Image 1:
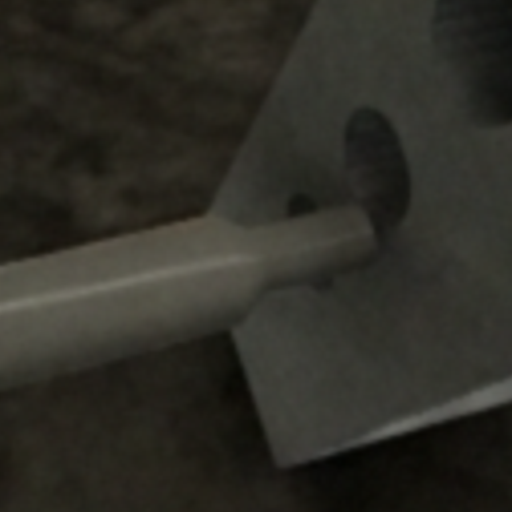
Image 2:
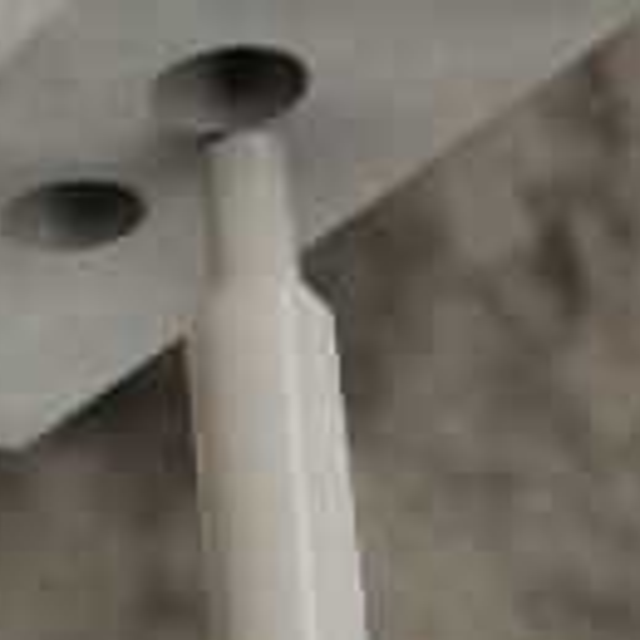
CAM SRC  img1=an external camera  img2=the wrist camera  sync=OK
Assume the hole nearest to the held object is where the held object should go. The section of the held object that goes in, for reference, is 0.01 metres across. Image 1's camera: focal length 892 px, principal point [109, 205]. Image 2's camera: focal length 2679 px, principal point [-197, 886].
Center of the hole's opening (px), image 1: [374, 168]
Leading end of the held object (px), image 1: [360, 235]
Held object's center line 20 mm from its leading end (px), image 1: [147, 289]
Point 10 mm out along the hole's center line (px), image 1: [268, 192]
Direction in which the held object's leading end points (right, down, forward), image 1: [0.96, -0.23, 0.17]
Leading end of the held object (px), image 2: [242, 153]
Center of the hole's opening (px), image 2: [227, 90]
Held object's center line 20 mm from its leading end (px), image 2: [267, 418]
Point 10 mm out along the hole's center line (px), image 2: [241, 223]
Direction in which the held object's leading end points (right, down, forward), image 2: [-0.05, -0.97, 0.23]
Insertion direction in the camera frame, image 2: [-0.06, -0.97, 0.24]
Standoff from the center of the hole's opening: 2 mm
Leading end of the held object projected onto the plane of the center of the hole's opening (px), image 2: [240, 134]
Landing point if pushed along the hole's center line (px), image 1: [375, 231]
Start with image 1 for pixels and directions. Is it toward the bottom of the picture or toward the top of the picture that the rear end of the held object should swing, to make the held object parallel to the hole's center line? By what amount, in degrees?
0°
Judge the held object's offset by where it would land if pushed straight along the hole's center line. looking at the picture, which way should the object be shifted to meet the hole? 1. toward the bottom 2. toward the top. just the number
2
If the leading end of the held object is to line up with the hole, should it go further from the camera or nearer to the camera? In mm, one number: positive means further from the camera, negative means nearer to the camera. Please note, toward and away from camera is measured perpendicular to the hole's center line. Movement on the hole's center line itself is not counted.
-3
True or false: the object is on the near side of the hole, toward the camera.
False
